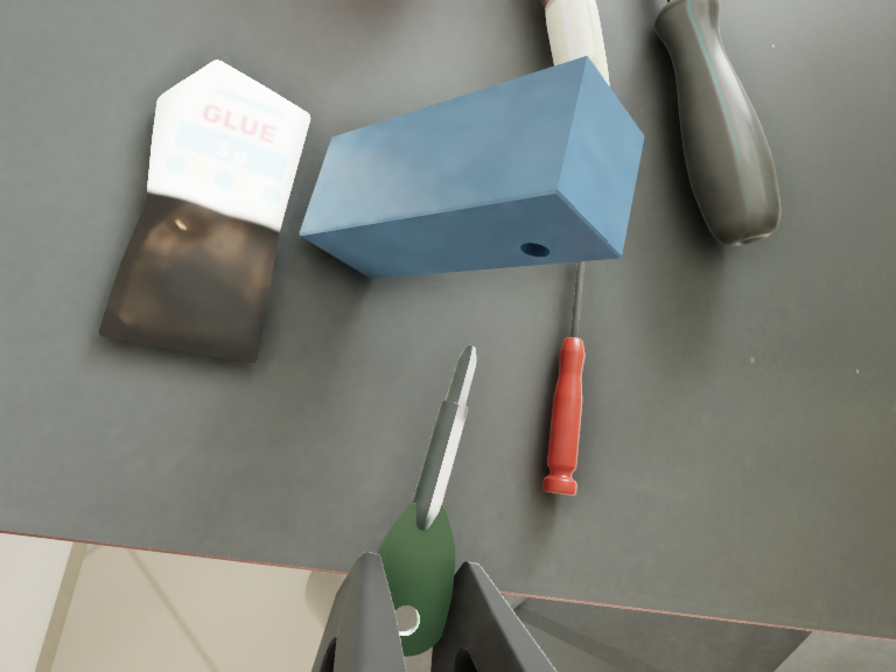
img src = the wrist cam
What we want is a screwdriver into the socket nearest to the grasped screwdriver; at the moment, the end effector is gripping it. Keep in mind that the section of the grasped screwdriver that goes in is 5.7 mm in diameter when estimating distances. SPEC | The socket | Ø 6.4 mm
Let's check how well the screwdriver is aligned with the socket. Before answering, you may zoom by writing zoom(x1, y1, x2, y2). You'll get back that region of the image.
zoom(350, 210, 660, 520)
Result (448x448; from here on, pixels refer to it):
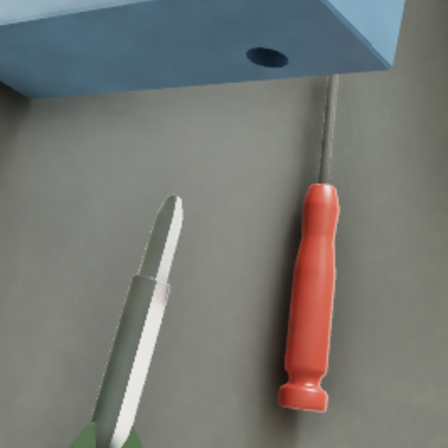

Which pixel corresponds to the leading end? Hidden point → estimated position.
(175, 196)

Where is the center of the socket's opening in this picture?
(267, 57)

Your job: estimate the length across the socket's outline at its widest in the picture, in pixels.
43

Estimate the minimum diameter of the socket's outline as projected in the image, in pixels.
18

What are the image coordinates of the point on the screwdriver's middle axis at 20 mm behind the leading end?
(136, 330)

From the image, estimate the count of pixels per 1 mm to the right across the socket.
6.8

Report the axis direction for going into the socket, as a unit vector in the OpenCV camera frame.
[0.24, -0.93, 0.27]

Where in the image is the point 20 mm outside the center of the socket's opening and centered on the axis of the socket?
(238, 183)

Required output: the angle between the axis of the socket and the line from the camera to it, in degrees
65.4

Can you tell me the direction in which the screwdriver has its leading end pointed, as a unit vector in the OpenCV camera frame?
[0.28, -0.94, 0.20]

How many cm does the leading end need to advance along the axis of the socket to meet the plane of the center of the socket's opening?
2.4 cm

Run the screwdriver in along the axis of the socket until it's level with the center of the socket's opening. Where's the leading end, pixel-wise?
(211, 49)

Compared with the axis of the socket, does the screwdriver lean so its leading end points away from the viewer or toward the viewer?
toward

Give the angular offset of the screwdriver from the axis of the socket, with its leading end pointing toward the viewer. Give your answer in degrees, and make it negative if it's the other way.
3.7

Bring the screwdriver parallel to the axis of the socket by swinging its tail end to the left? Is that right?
no

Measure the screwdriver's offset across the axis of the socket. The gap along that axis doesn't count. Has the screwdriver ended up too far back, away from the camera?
Yes

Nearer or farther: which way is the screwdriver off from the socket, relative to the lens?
Farther

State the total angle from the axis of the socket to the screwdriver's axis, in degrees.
4.2
